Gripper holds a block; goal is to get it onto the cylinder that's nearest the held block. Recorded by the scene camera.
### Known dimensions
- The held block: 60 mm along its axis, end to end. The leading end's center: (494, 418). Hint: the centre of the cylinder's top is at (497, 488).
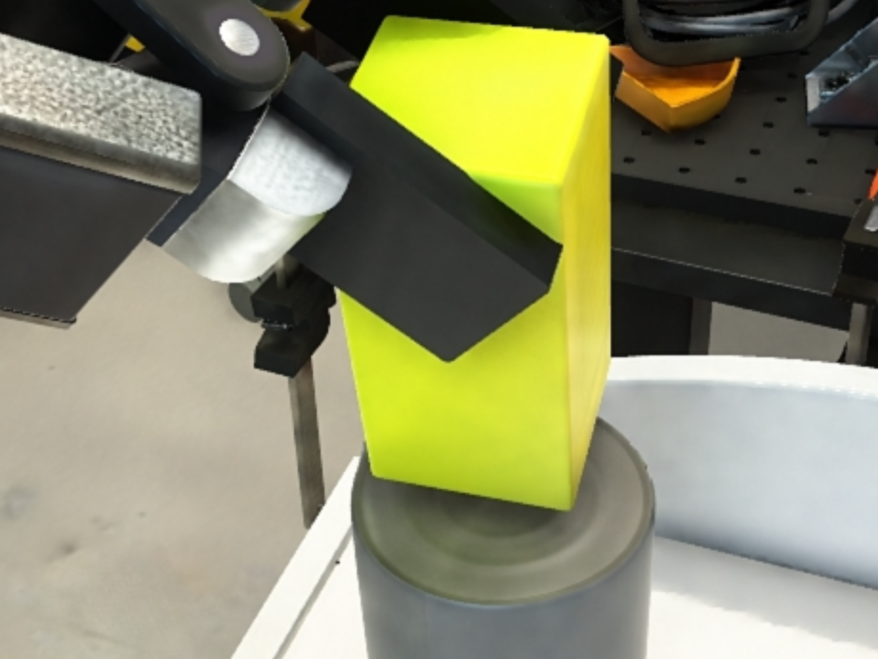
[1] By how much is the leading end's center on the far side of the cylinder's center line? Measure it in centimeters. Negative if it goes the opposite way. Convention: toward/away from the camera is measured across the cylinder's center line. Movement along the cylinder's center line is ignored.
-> 0.97
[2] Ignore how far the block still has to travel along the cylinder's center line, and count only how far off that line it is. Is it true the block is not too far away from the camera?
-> No
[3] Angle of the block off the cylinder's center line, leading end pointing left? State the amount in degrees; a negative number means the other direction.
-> -2
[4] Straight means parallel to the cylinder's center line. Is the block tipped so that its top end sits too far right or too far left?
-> left
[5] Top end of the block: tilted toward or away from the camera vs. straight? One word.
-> toward
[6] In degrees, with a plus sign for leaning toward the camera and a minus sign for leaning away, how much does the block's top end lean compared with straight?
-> +8°
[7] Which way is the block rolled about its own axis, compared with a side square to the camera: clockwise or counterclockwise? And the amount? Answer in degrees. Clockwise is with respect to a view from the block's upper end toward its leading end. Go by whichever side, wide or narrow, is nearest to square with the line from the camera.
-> clockwise, 18°
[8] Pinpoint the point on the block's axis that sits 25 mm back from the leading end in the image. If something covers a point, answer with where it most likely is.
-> (484, 299)
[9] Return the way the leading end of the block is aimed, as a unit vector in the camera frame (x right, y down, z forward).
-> [0.09, 0.73, 0.68]
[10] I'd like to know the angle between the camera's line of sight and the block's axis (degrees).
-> 40°
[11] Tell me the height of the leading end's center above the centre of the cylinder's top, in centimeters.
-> 0.47 cm
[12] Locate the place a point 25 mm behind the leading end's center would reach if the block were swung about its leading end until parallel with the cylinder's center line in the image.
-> (490, 282)
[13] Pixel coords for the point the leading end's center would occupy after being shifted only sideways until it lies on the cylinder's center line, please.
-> (496, 464)
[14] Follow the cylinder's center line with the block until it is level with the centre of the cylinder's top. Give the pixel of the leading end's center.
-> (495, 442)
